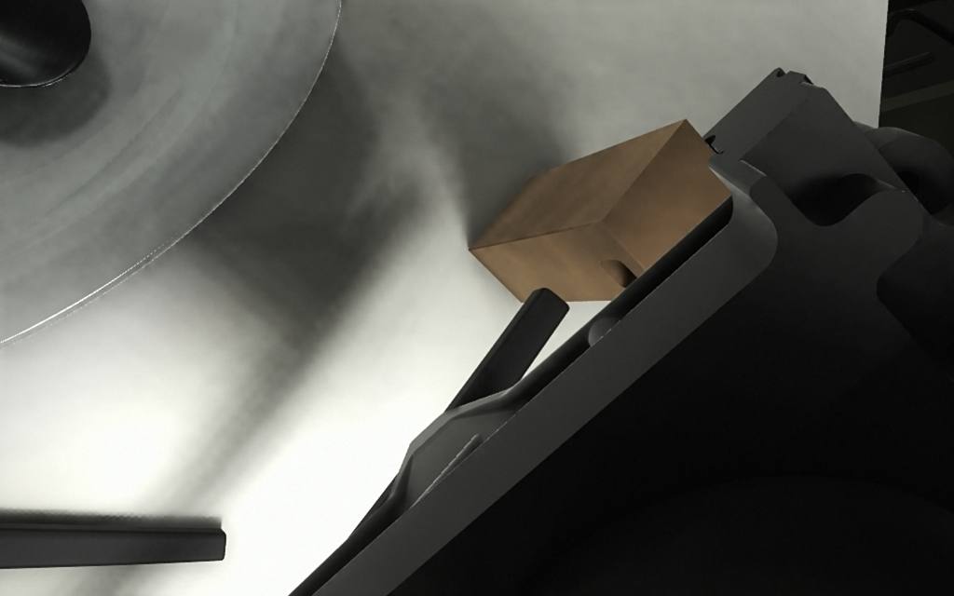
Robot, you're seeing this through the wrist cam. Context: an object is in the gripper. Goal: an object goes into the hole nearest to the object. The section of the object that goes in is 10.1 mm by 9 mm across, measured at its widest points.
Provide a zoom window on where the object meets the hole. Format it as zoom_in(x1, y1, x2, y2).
zoom_in(430, 170, 710, 450)
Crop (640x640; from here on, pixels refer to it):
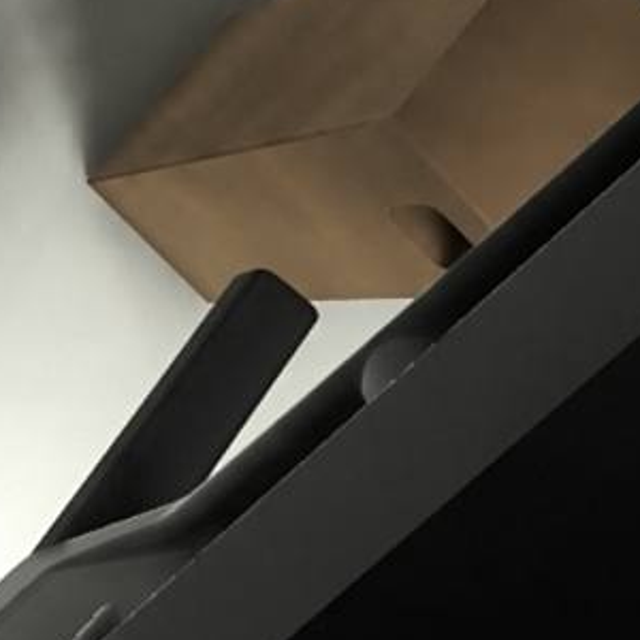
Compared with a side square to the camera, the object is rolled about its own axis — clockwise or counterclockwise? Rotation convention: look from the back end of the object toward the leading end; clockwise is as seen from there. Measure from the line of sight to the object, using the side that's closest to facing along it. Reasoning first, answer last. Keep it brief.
Across its leading end, its midline runs from [248, 266] to [310, 318]
Square to the camera, that would run from [246, 268] to [313, 316]
So it's rolled about 14° clockwise
So: Clockwise
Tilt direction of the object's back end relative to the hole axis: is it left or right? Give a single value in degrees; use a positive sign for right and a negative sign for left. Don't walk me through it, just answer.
3
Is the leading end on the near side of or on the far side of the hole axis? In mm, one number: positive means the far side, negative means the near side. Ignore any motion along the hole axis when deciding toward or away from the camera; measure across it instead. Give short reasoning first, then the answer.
Leading end at [279, 292], hole at [436, 237]
Gap along the axis ≈ 15.6 mm
Pushed straight in, it lands at [364, 188]
Its miss has a component of 5.2 px to the far side
Scale that way ≈ 3.46 px/mm
Offset = 5.2 / 3.46 = 1.5 mm
So: 1.5
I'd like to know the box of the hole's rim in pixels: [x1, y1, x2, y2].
[380, 202, 495, 270]
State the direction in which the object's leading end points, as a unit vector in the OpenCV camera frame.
[0.58, -0.77, 0.26]
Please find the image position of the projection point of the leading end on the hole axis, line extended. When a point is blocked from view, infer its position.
[351, 344]
